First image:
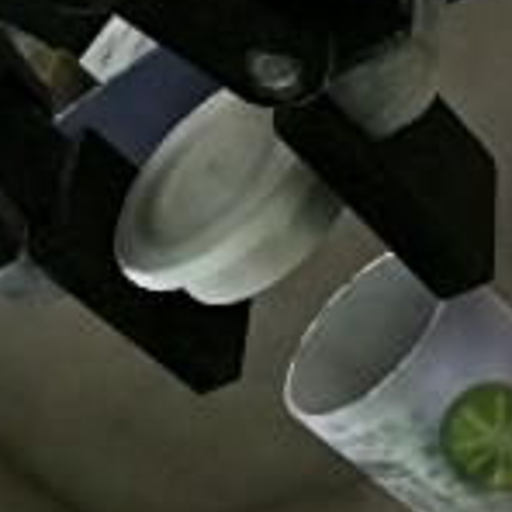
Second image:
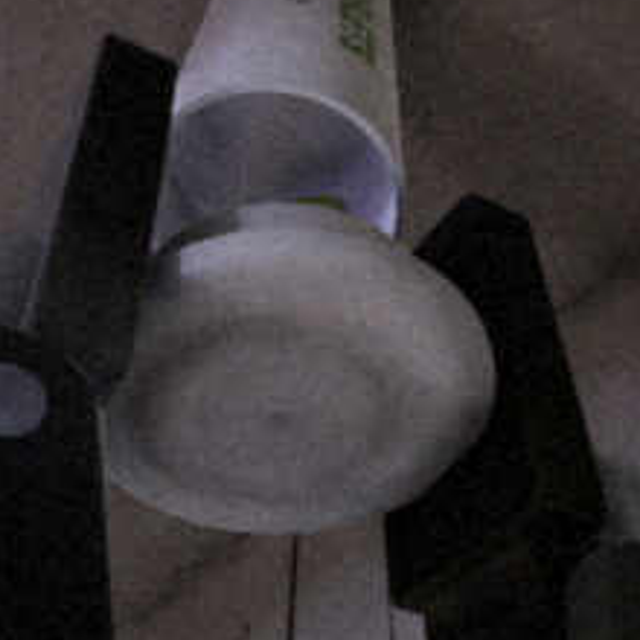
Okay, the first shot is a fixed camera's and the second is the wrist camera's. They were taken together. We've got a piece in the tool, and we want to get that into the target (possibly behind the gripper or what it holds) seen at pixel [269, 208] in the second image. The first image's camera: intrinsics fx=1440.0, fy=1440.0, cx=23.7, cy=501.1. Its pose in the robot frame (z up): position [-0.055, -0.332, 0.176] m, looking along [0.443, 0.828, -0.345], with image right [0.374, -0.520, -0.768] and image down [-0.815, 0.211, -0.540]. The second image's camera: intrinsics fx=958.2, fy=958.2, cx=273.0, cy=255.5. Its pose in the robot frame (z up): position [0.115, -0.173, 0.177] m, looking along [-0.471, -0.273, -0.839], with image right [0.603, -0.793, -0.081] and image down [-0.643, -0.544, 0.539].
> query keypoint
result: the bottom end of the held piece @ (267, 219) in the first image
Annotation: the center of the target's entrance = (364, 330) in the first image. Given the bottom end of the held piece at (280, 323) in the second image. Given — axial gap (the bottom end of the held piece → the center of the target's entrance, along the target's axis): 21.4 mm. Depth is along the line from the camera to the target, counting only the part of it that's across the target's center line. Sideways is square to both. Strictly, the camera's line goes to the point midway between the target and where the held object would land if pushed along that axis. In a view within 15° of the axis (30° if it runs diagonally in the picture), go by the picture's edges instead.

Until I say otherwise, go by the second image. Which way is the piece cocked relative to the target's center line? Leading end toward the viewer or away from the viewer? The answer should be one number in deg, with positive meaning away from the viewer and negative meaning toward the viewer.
-7

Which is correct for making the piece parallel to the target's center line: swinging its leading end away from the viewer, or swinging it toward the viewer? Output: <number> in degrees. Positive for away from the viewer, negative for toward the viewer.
+7

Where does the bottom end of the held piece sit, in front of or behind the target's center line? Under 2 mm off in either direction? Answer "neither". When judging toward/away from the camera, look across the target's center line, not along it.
neither

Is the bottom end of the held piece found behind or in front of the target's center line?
In front

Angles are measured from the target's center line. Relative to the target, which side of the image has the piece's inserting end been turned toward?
Left

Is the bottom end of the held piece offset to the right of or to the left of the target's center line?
Right

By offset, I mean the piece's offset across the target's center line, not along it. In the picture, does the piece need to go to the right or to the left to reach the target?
It needs to go to the left.

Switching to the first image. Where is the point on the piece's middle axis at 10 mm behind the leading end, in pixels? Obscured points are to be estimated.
(219, 170)

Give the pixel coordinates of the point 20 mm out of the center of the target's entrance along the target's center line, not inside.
(260, 242)

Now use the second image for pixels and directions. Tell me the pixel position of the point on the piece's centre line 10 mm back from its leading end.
(283, 407)

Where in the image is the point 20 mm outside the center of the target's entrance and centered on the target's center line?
(251, 316)

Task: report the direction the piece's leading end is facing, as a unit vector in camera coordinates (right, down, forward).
[-0.02, -0.64, 0.77]

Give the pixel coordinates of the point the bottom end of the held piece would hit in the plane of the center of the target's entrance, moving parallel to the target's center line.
(294, 206)

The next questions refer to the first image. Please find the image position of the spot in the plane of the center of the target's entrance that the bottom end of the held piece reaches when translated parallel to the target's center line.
(378, 315)

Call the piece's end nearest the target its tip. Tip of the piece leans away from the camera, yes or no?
Yes
